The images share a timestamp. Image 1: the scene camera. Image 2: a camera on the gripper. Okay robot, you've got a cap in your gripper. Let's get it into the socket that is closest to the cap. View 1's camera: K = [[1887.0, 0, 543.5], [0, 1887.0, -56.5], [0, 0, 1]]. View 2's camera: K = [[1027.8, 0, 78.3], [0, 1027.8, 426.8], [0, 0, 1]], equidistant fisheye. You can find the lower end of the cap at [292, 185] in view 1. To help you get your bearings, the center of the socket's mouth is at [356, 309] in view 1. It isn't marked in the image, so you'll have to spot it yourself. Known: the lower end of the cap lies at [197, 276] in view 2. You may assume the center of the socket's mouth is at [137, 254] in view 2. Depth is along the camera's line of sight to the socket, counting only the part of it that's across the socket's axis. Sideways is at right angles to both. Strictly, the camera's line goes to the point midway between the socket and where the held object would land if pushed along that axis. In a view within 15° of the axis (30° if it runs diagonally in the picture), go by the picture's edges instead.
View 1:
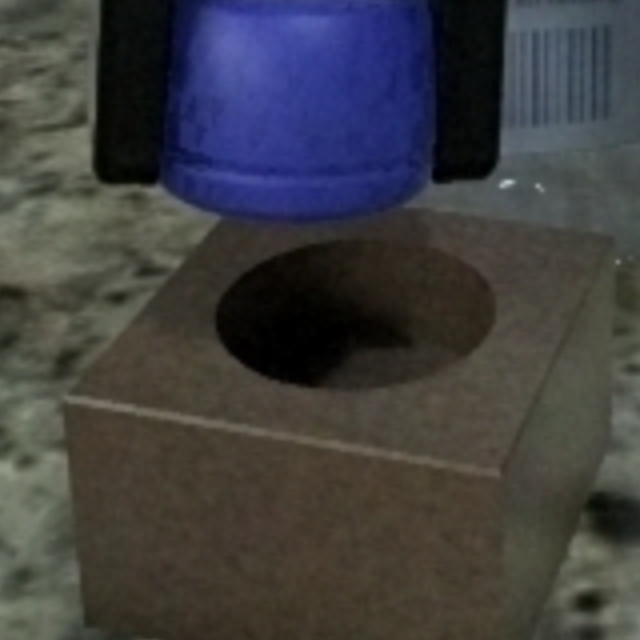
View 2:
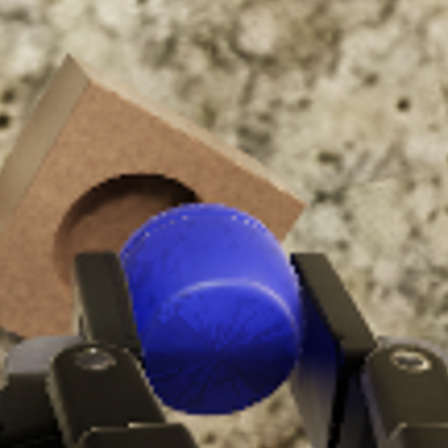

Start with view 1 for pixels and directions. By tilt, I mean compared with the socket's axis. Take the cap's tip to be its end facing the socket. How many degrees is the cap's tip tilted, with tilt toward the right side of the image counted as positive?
-5°

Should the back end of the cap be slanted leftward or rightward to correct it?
It should be slanted leftward.

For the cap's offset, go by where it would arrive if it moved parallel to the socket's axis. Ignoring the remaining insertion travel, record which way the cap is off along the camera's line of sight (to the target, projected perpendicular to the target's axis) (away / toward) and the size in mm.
Toward, 3 mm

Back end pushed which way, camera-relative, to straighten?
Toward the camera.

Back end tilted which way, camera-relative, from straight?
Away from the camera.
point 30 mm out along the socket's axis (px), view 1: [348, 73]
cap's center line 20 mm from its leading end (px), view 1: [301, 7]
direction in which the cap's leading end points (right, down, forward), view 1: [-0.07, 0.98, 0.19]
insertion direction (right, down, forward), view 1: [-0.01, 0.93, 0.36]
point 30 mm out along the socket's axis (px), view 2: [172, 319]
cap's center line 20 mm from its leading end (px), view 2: [214, 341]
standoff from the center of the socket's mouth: 18 mm
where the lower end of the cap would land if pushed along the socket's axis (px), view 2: [173, 240]
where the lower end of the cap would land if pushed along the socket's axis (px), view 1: [299, 329]
